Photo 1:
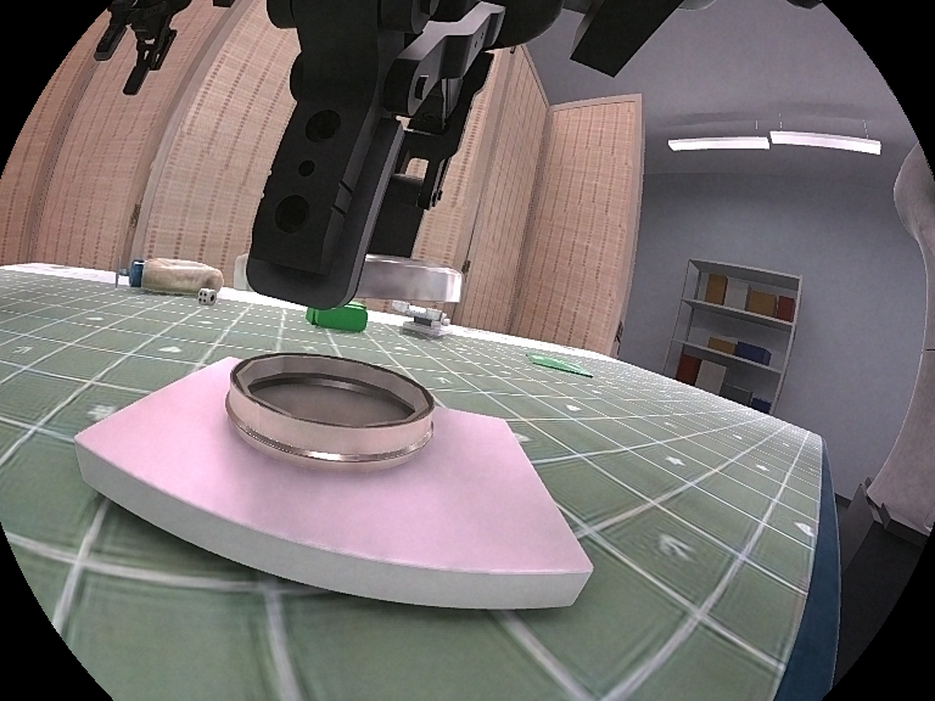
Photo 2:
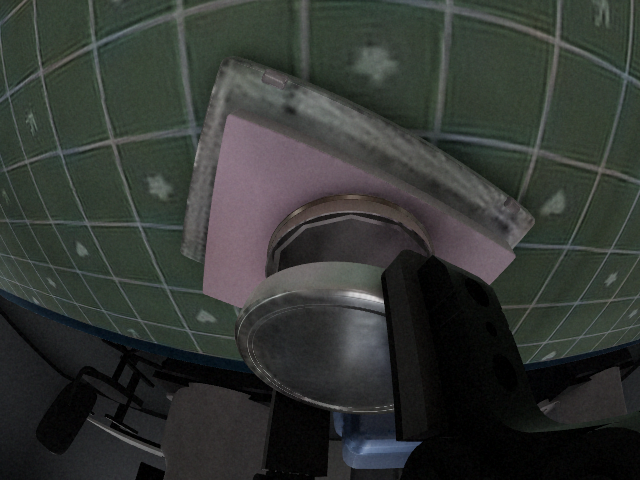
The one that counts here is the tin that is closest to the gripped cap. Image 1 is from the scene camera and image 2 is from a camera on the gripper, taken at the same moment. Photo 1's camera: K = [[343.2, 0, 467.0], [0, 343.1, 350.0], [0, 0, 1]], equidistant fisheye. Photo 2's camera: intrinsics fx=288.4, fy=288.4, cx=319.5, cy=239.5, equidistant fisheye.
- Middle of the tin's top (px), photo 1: (333, 381)
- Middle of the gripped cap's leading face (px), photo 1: (347, 293)
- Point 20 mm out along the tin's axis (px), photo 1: (343, 317)
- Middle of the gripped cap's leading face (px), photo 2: (347, 347)
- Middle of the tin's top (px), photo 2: (350, 285)
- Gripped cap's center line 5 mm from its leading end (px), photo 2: (345, 360)
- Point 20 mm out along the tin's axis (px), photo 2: (349, 329)
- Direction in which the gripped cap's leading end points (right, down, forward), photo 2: [0.21, -0.55, 0.81]
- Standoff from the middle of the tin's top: 27.1 mm
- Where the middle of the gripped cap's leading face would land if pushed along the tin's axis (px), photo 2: (349, 284)
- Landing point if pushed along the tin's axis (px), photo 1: (332, 380)
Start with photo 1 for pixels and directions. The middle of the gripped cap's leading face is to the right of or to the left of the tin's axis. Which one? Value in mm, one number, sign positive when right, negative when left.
-0.4
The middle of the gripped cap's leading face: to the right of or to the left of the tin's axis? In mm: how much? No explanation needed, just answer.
Left, 0.4 mm
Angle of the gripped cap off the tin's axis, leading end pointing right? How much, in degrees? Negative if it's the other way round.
+7
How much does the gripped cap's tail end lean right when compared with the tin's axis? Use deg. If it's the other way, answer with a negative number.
-7
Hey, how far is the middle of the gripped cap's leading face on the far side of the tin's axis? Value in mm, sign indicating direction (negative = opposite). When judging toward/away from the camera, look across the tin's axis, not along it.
+0.5
